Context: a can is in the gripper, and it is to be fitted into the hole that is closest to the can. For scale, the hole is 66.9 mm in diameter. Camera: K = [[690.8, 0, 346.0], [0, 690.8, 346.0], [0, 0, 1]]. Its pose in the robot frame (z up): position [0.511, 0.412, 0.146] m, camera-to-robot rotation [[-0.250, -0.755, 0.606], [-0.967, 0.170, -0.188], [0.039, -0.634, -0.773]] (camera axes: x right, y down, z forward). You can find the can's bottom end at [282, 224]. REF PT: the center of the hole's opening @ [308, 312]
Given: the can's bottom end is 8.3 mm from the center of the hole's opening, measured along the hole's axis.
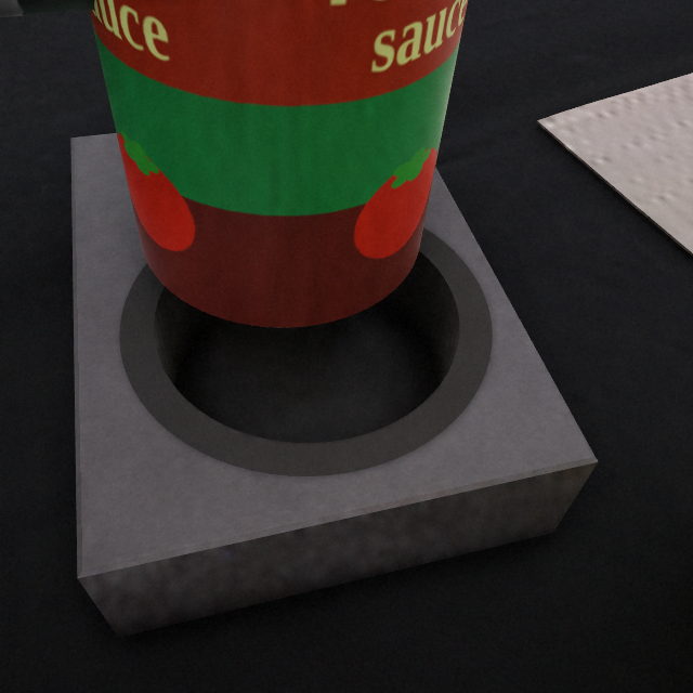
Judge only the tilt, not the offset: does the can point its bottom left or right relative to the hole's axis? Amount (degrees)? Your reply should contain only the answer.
1 degree left

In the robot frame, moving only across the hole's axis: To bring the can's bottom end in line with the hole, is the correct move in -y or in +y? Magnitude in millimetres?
1.5 mm -y

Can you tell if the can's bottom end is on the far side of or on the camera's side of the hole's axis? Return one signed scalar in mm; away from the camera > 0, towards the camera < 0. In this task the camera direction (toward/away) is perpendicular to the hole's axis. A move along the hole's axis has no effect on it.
19.7

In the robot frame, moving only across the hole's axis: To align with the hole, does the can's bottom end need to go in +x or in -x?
-x

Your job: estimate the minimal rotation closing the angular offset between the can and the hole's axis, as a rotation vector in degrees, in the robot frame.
[-1, 0, 0]

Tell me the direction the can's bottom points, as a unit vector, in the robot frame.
[0.00, 0.02, -1.00]

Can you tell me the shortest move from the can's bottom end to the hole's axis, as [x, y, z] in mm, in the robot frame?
[-20.4, -1.5, 0.0]

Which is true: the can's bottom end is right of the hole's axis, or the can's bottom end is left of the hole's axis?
Left

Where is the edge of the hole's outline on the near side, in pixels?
[313, 443]

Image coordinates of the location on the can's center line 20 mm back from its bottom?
[282, 150]

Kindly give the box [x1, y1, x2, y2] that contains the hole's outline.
[154, 214, 458, 443]

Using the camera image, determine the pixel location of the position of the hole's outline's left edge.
[154, 315]

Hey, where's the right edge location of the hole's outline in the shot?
[457, 309]

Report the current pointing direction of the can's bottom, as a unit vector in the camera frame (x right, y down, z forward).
[-0.06, 0.63, 0.77]

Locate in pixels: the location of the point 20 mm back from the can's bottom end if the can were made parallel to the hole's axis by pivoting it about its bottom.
[279, 150]

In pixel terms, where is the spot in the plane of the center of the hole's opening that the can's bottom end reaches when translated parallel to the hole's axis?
[283, 251]
